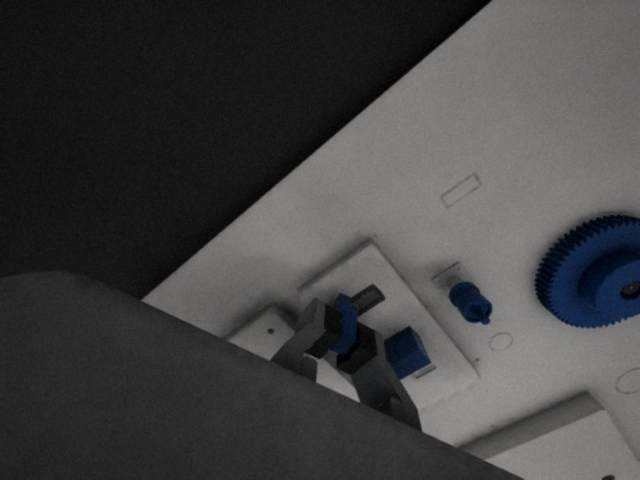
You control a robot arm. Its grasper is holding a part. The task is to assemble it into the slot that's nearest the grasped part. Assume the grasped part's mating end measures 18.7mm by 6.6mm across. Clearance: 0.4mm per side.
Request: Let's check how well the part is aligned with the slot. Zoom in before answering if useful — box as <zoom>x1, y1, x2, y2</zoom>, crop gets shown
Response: <zoom>260, 240, 400, 380</zoom>
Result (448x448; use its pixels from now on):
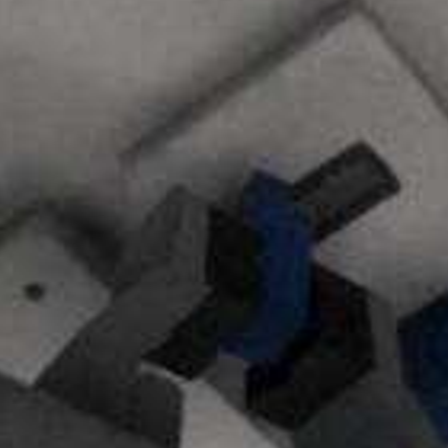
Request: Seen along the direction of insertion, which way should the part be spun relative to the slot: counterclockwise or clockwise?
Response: It should be spun clockwise.
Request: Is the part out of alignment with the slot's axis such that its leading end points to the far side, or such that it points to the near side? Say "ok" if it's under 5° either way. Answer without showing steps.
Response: ok
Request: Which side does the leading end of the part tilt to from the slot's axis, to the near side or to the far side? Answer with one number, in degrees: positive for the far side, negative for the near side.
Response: 0
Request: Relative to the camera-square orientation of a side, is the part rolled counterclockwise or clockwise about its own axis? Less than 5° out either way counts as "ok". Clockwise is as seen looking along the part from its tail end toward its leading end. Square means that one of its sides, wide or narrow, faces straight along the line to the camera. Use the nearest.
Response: Clockwise
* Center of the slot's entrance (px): [324, 201]
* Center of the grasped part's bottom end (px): [247, 219]
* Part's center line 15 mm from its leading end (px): [254, 279]
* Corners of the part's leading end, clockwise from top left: [255, 168], [291, 182], [240, 267], [205, 254]
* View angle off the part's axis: 36°
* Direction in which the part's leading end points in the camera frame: [-0.01, -0.38, 0.92]
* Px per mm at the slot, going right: 6.0
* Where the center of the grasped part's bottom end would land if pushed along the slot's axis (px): [246, 207]
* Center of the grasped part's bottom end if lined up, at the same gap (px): [326, 213]
